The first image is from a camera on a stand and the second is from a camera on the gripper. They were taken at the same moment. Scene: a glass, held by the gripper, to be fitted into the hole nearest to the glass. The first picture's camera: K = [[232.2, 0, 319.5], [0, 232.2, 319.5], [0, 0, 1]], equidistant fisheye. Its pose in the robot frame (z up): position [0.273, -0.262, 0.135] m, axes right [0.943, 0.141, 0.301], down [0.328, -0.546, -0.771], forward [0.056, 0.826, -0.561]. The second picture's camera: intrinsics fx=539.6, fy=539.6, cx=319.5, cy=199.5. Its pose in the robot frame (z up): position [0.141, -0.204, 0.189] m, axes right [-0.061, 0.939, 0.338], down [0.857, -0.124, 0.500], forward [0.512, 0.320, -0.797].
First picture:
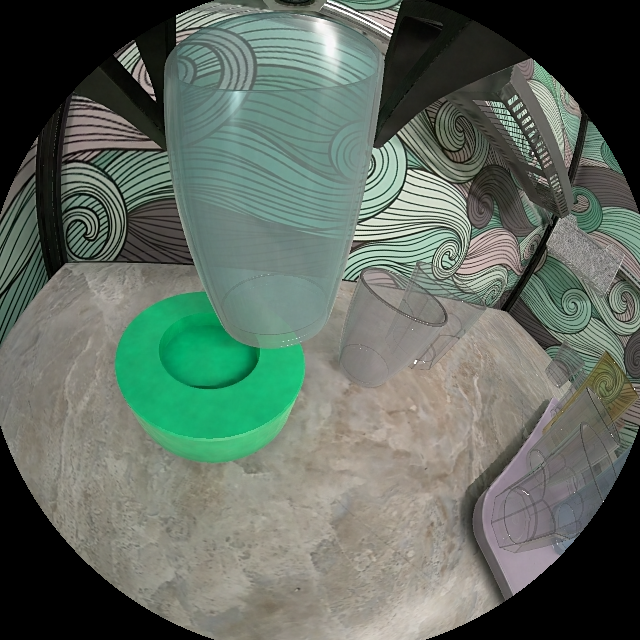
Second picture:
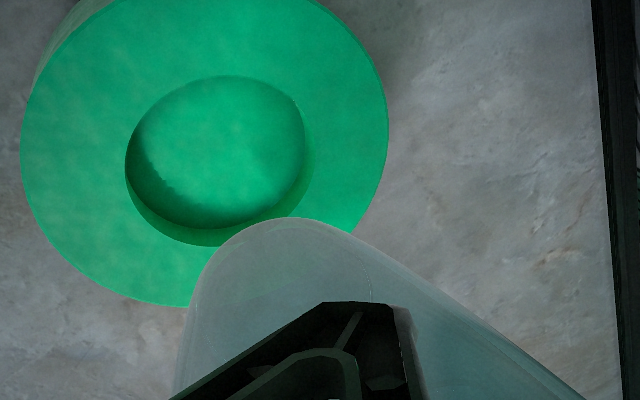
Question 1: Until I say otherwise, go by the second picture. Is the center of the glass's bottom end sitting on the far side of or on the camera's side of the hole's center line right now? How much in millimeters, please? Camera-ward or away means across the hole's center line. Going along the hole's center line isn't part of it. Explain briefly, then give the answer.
The second picture: leading end at (284, 299), hole at (225, 168)
The first picture: leading end at (275, 310), hole at (209, 345)
Let g be the gap along the axis, d the offset away from the second picture's camera, and s the offset to the right in the second picture
s ≈ 0.2 mm
In the second picture it looks 45.1 mm out along the axis: 0.49 g + 0.87 d = 45.1
In the first picture it looks 17.4 mm out along the axis: 0.7 g - 0.13 d + 0.7 s = 17.4
Solving: g = 31.0 mm, d = 34.4 mm
Final answer: far side, 34.4 mm

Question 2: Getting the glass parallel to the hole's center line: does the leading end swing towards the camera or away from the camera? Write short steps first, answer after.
If it were straight, the glass would be seen about 44° from end-on
It's seen about 30° from end-on
Its tail end leans 44 - 30 = 14° towards the camera, so its leading end points away from the camera
Final answer: towards
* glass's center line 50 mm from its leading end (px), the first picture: (270, 213)
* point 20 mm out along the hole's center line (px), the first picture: (209, 318)
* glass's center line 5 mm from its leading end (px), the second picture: (287, 307)
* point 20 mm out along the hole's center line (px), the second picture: (239, 198)
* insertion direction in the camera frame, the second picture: [-0.34, -0.50, 0.80]
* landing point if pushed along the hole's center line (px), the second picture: (259, 244)
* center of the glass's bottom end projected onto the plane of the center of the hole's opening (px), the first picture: (265, 351)
